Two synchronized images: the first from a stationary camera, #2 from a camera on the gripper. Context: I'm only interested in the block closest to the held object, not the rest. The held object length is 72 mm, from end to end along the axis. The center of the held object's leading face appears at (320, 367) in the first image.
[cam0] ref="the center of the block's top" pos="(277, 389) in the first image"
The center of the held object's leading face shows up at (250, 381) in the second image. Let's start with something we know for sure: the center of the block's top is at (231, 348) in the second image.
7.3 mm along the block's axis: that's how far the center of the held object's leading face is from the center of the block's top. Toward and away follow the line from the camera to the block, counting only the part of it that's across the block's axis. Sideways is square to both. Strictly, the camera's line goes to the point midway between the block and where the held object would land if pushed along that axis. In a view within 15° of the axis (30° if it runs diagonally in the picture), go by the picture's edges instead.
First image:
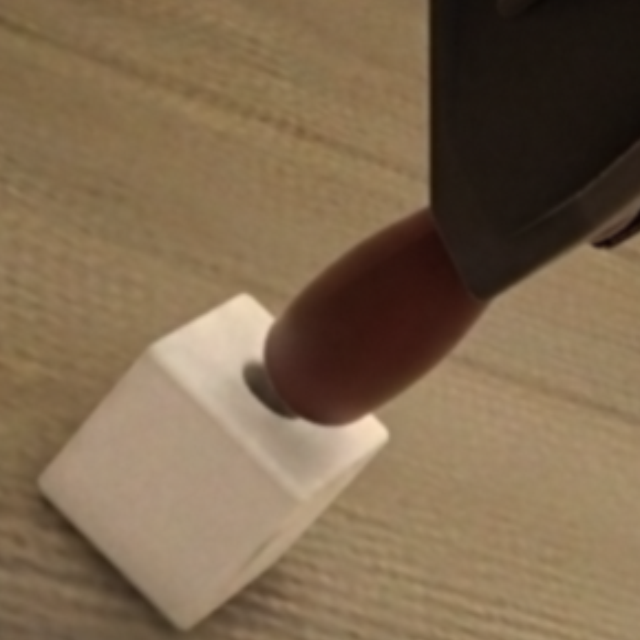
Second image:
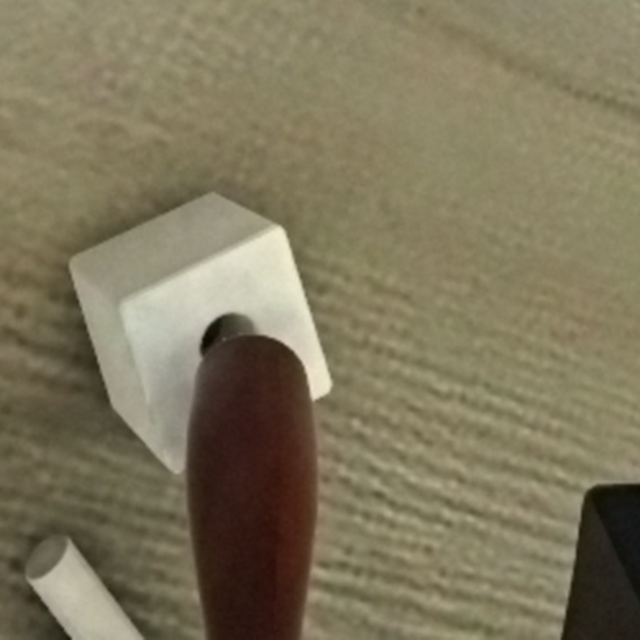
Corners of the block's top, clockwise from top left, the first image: (149, 341), (247, 287), (395, 433), (310, 501)
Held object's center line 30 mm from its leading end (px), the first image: (431, 279)
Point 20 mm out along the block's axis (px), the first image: (367, 286)
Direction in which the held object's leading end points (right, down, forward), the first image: [-0.50, 0.37, 0.79]
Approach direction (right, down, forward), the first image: [-0.62, 0.67, 0.41]
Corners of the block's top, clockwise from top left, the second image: (118, 303), (285, 223), (336, 391), (174, 482)
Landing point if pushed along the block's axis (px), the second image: (231, 366)
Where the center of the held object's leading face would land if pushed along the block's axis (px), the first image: (287, 403)

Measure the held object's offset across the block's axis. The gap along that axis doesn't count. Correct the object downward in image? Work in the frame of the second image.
No

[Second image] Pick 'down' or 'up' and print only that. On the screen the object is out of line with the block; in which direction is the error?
down

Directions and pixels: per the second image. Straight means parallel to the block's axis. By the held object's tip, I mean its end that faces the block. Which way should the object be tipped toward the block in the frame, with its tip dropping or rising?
dropping

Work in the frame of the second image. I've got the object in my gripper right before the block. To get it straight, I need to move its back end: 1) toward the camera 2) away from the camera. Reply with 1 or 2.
2

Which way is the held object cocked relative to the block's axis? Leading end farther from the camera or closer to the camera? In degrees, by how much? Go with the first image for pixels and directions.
Farther, 28°
